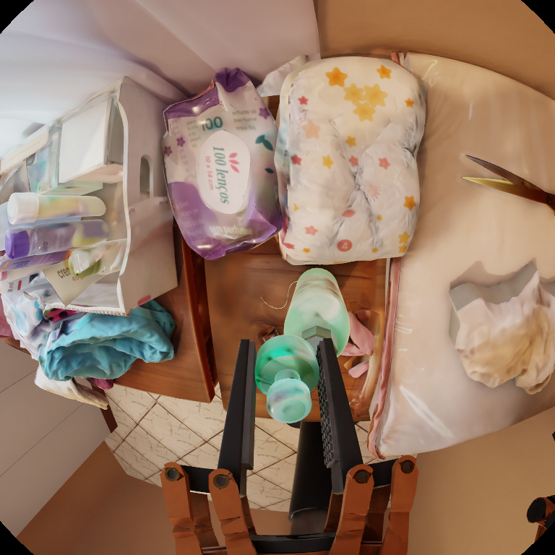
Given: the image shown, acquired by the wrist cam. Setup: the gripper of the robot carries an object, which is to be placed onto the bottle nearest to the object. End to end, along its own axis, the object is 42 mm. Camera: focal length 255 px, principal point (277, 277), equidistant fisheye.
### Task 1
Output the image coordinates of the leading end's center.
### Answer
(286, 360)
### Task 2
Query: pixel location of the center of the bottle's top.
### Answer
(316, 352)
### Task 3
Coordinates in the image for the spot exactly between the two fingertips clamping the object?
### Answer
(286, 352)
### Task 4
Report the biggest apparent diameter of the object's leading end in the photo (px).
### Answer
59
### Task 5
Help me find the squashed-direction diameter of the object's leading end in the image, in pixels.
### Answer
50
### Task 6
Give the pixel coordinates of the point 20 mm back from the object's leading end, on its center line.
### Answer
(287, 381)
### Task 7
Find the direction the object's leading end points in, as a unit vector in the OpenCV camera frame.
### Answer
[-0.01, -0.21, 0.98]
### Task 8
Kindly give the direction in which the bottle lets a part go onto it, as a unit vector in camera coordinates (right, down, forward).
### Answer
[0.15, -0.21, 0.97]
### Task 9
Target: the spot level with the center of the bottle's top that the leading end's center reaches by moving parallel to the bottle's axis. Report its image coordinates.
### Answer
(290, 340)
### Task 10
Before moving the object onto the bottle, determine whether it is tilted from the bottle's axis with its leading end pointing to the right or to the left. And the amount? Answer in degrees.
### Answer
9° left
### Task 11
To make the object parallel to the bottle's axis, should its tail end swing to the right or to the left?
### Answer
left
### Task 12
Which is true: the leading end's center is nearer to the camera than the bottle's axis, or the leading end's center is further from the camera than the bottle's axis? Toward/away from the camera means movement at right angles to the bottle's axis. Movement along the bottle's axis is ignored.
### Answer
nearer
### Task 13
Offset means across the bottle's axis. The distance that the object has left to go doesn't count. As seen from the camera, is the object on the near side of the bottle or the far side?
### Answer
near
